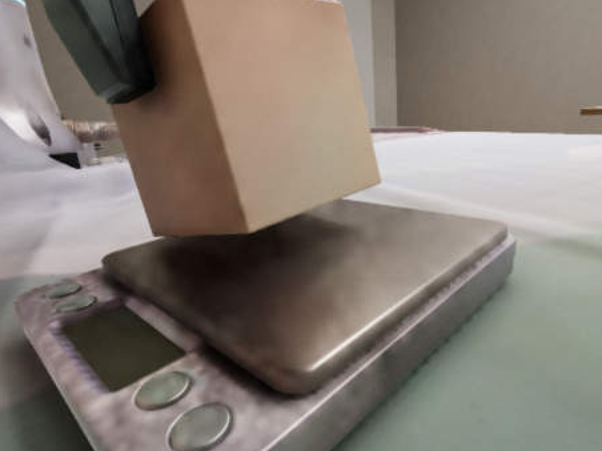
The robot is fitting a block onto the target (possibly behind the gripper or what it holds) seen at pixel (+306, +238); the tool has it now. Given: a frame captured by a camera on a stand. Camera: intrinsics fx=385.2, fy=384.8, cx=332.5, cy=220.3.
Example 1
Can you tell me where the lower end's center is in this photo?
[267, 210]

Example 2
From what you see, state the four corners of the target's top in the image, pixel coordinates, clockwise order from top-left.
[92, 255], [310, 193], [515, 222], [294, 383]

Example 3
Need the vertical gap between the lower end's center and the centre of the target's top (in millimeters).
8.2

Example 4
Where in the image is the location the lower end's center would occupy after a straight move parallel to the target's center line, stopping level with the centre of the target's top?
[270, 232]

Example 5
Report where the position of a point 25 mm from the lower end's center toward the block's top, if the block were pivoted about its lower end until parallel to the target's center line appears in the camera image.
[259, 139]

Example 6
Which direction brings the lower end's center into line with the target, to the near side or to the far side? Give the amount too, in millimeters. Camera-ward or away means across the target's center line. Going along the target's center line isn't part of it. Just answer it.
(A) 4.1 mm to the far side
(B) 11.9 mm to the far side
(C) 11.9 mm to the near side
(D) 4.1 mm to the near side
C

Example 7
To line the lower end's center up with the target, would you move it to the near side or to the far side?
Near side

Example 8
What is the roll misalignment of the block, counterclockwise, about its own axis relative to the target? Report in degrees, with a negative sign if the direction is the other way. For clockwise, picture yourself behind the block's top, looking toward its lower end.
2

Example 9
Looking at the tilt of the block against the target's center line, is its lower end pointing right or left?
Right

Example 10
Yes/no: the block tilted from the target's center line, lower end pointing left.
No

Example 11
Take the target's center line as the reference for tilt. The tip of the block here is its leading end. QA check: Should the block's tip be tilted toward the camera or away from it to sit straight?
The tip should be tilted 7° away from the camera.
